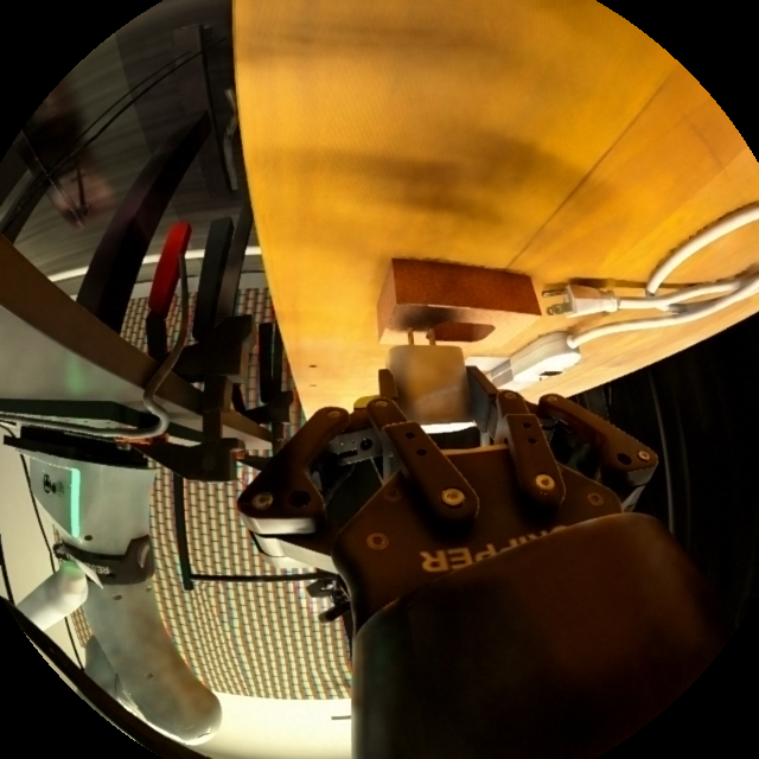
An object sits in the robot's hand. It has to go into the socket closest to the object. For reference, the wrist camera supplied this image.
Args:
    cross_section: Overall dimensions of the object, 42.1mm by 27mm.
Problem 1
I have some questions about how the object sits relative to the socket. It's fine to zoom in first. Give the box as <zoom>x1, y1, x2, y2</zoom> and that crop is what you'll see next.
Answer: <zoom>270, 230, 540, 500</zoom>
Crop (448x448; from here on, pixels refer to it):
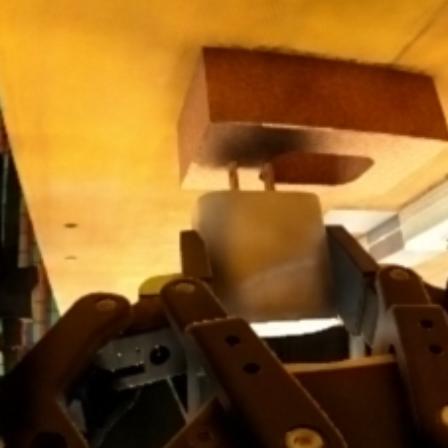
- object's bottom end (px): (249, 164)
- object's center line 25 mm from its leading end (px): (258, 231)
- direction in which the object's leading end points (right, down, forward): [-0.07, -0.95, 0.30]
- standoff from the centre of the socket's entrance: 3.4 mm
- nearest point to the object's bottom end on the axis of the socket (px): (318, 178)
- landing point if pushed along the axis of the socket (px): (248, 155)
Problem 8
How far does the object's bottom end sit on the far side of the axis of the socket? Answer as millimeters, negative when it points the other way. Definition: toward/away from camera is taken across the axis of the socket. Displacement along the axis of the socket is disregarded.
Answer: -21.5
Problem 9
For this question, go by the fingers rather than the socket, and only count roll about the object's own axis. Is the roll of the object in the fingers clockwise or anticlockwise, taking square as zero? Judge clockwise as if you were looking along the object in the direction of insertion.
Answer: clockwise
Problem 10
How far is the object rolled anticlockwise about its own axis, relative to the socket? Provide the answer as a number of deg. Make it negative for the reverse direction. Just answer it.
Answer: -0.7
